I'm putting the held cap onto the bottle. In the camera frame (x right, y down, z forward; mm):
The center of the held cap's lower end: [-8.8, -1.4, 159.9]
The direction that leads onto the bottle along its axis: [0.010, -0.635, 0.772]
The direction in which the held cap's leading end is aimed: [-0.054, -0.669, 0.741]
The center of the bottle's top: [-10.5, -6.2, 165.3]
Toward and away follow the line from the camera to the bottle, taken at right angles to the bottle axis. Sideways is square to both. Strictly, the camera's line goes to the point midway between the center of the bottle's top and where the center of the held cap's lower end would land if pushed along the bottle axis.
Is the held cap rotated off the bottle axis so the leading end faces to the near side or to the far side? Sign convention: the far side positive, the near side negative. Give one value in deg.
-2

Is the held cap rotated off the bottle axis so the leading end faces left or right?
left

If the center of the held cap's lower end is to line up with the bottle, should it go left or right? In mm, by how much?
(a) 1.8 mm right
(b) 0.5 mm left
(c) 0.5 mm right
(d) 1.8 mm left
d
